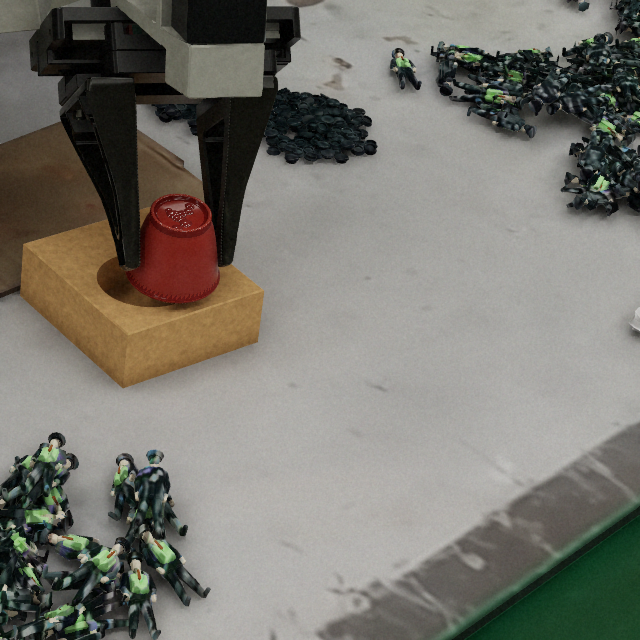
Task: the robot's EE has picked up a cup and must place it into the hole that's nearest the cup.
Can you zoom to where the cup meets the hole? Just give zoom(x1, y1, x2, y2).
zoom(60, 150, 290, 380)
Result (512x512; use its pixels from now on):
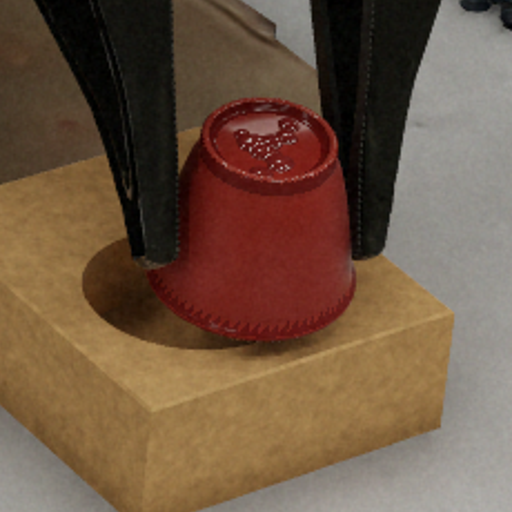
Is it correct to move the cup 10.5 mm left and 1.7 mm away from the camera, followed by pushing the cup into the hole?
No. Swing the cup's top 6° away from the camera, pivoting on its leading end. Then make that move, and slide it straight in.
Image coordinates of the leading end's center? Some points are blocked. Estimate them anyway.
(250, 274)
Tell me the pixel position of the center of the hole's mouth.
(191, 288)
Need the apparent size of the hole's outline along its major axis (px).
220
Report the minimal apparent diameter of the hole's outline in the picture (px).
119
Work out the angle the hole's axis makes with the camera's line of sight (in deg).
57
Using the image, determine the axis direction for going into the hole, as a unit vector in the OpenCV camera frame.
[-0.12, 0.83, 0.55]
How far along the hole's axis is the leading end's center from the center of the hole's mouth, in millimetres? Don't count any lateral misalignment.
5.4 mm
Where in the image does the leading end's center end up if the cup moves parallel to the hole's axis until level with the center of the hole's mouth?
(247, 299)
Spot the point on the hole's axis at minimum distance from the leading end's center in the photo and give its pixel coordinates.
(193, 264)
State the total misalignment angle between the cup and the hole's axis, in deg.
6
